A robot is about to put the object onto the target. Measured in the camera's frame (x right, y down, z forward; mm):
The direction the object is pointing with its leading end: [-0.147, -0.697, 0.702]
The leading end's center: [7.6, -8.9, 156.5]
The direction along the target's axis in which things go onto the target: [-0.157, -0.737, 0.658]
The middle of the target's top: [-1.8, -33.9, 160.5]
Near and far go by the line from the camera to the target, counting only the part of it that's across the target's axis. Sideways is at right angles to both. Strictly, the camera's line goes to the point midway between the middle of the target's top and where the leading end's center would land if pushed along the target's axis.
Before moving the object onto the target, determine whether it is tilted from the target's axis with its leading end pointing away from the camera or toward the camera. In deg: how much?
Away, 3 degrees
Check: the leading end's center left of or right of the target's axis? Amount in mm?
Right, 3 mm
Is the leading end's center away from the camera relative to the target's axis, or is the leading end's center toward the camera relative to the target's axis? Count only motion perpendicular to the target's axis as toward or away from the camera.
Away
